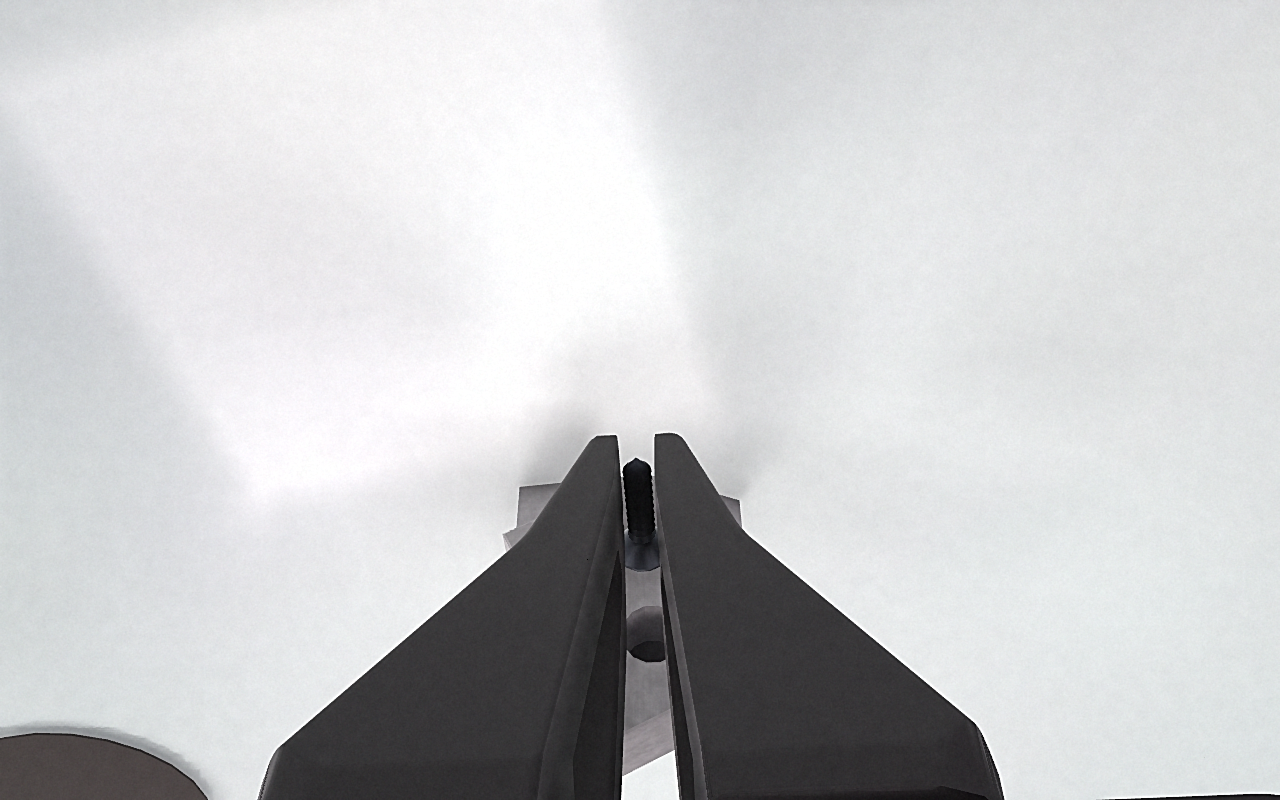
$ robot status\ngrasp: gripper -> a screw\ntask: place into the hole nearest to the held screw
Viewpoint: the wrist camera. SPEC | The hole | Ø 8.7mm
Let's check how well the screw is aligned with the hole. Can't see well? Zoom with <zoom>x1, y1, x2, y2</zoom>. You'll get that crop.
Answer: <zoom>470, 340, 840, 710</zoom>
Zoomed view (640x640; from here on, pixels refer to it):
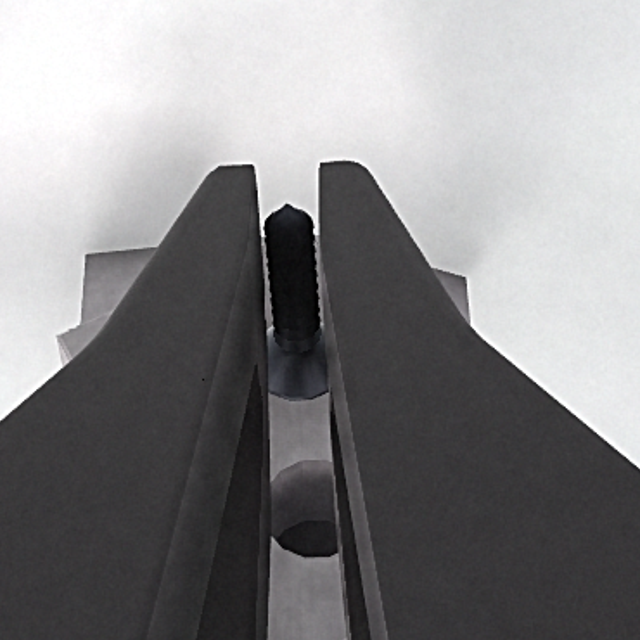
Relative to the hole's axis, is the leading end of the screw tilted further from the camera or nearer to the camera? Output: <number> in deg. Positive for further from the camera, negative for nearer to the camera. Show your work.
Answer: If it were straight, the screw would be seen about 29° from end-on
It's seen about 35° from end-on
Its tail end leans 35 - 29 = 6° further from the camera, so its leading end points nearer to the camera
=> -6
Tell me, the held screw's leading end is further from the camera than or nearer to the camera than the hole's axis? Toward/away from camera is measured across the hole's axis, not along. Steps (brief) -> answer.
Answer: Leading end at (299, 361), hole at (315, 508)
Gap along the axis ≈ 16.7 mm
Pushed straight in, it lands at (303, 461)
Its miss has a component of 46.8 px further from the camera
Scale that way ≈ 11.27 px/mm
Offset = 46.8 / 11.27 = 4.2 mm
=> Further
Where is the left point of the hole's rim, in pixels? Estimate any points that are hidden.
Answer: (261, 509)
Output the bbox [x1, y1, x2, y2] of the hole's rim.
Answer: [262, 459, 369, 557]
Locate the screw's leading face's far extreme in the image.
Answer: (299, 322)
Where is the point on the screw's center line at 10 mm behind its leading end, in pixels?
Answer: (293, 281)
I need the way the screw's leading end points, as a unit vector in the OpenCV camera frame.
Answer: [0.05, 0.66, 0.75]
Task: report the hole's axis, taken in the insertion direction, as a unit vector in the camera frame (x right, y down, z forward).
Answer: [0.02, 0.58, 0.81]
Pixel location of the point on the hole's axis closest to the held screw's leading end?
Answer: (313, 410)
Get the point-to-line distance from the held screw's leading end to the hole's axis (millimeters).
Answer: 4.2
